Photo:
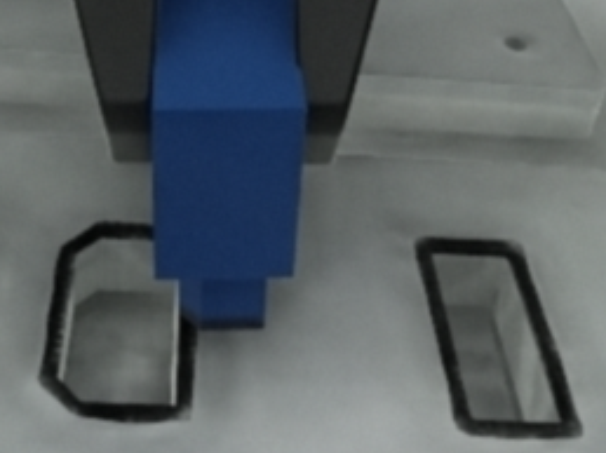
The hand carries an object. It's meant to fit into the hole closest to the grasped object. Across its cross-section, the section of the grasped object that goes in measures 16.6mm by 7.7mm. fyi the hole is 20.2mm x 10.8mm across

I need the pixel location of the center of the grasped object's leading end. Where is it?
[219, 260]

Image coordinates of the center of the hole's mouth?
[123, 311]

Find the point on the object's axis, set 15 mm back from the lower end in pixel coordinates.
[222, 139]

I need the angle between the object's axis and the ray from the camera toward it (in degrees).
44 degrees

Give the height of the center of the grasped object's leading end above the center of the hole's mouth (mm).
5.4 mm

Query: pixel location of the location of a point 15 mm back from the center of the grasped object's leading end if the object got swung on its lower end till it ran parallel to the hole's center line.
[235, 141]

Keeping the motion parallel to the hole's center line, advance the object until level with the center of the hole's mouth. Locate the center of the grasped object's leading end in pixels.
[214, 299]

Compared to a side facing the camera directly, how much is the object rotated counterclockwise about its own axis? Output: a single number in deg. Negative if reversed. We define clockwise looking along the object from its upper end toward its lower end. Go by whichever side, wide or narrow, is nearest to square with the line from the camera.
3

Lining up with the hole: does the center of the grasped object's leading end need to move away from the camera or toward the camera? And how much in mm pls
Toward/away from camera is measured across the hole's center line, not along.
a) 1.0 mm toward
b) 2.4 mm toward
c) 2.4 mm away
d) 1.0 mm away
b

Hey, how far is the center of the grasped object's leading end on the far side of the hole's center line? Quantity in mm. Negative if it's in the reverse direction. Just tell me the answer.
2.4

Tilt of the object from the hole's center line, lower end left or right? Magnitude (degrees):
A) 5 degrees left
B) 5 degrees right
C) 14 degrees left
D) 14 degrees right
B

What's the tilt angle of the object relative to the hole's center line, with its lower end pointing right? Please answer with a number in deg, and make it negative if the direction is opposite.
5
